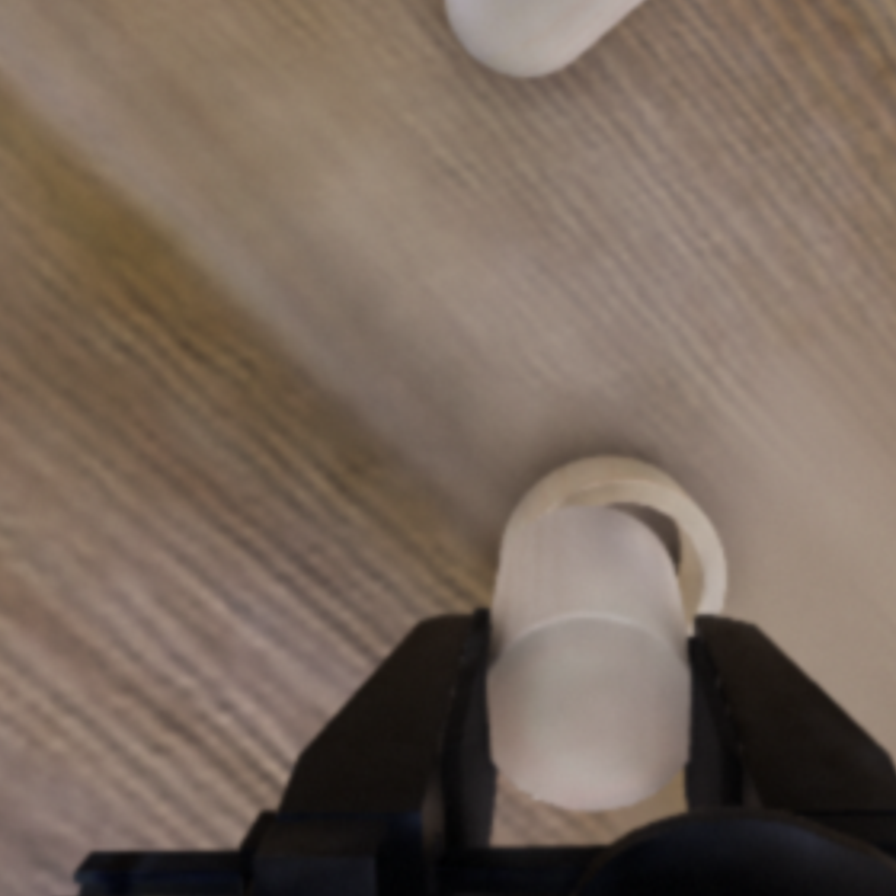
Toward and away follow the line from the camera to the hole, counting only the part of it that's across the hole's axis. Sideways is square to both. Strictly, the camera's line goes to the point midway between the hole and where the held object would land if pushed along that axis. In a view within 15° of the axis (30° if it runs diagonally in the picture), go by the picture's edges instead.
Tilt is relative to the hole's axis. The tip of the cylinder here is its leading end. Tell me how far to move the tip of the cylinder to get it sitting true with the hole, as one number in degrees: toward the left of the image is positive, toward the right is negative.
11°
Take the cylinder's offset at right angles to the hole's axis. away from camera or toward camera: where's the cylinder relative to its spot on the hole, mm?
toward camera, 12 mm
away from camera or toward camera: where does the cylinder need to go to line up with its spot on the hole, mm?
away from camera, 12 mm
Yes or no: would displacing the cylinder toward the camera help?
No
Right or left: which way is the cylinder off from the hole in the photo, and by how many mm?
Left, 5 mm
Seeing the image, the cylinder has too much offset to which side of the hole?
The left
